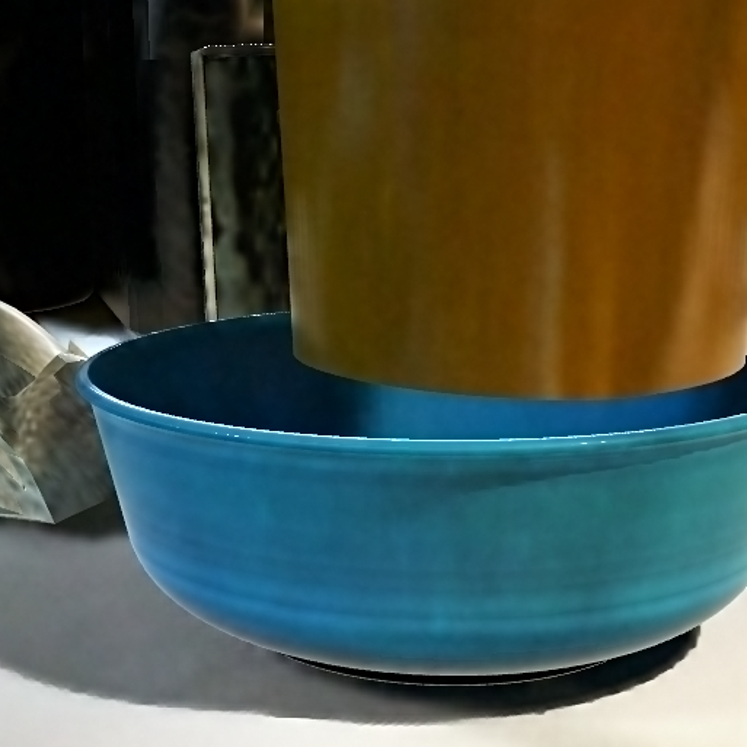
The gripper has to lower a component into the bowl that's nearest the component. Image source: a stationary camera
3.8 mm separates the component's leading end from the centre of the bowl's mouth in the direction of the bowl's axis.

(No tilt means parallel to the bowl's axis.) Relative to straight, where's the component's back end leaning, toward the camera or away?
It's leaning away from the camera.

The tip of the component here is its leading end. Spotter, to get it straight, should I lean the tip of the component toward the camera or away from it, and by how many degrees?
Away from the camera, 2°

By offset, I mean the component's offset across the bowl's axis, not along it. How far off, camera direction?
22.1 mm too close to the camera.

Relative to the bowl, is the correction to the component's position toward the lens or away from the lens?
Away from the lens
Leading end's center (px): x=514, y=360
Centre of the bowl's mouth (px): x=444, y=358
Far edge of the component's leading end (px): x=510, y=329
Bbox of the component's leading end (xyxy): [295, 329, 744, 401]
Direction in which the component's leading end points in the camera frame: [0.01, 0.98, 0.22]
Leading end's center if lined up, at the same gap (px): x=445, y=335
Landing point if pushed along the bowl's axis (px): x=514, y=386
